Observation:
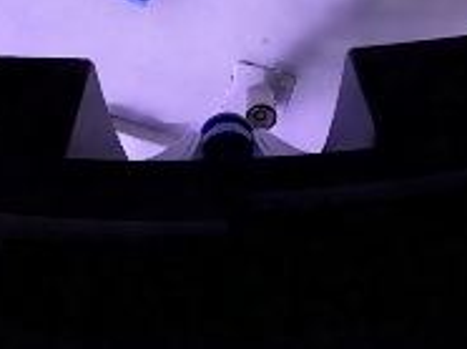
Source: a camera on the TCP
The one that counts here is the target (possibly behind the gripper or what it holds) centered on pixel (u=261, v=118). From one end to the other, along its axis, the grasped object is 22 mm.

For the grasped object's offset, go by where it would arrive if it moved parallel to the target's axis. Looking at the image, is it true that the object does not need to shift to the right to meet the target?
No
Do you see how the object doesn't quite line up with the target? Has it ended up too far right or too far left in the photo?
It's ended up too far left.
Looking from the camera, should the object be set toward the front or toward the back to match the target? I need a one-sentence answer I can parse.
It should be set toward the front.
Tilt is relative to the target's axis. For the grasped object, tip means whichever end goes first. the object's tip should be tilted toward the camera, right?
yes
